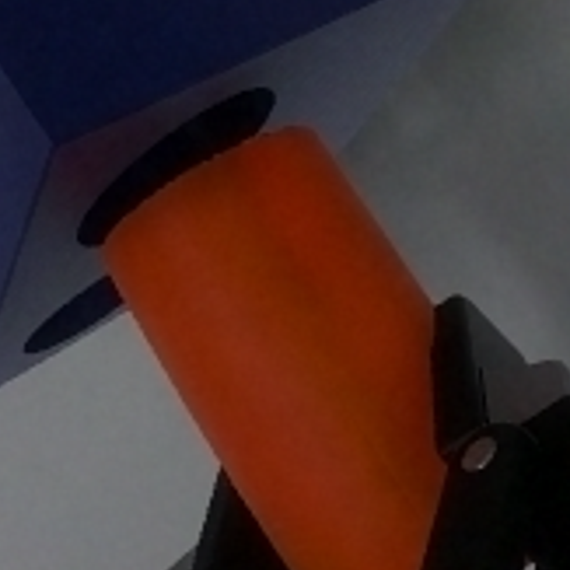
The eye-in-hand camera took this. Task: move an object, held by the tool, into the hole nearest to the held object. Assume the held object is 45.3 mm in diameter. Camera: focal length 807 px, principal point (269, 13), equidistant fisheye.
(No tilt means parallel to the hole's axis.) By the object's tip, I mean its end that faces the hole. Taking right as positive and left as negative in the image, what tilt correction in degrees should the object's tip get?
-8°

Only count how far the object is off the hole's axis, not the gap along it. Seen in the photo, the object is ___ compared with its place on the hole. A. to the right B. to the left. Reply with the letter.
A

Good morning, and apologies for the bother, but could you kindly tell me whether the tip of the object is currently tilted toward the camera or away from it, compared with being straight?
Away

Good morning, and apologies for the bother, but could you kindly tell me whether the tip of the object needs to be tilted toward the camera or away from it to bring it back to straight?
Toward
